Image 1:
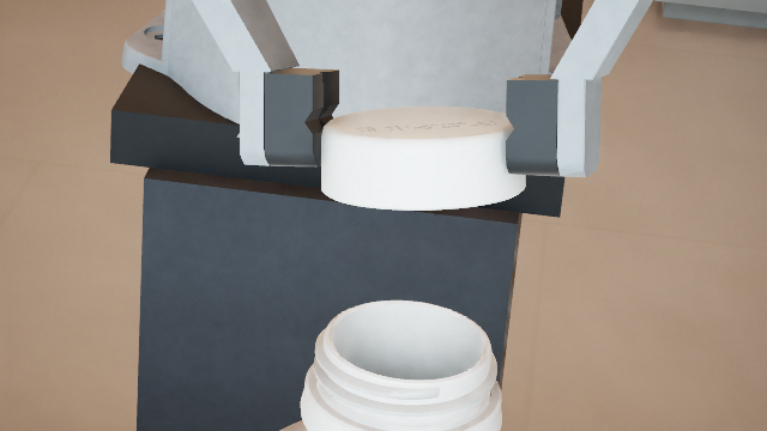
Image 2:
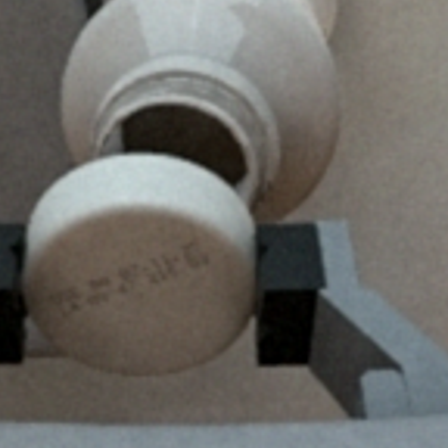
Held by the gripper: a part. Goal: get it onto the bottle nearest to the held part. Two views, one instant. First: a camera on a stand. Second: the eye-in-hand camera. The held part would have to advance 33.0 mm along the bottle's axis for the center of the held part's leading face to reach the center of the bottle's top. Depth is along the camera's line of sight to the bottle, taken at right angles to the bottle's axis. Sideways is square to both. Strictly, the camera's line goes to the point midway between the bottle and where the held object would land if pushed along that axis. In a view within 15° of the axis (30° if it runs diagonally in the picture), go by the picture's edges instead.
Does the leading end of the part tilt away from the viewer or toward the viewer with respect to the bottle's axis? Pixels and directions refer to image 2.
Toward
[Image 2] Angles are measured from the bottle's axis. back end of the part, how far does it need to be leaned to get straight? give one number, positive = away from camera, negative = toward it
-8°
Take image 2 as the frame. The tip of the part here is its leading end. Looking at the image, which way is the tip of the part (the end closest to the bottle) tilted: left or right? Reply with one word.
left
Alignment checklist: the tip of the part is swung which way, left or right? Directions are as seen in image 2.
left
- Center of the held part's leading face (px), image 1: (423, 189)
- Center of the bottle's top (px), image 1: (408, 339)
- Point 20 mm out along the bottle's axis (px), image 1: (416, 249)
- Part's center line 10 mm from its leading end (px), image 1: (422, 137)
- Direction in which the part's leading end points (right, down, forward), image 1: [0.02, 0.98, 0.22]
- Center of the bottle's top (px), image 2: (173, 176)
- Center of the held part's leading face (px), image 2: (141, 248)
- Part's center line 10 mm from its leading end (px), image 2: (140, 286)
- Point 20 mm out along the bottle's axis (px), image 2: (156, 217)
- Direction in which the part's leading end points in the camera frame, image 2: [0.01, -0.40, 0.92]
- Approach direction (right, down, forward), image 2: [0.17, -0.20, 0.96]
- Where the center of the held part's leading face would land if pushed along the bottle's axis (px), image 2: (171, 175)
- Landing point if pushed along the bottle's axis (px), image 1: (409, 339)
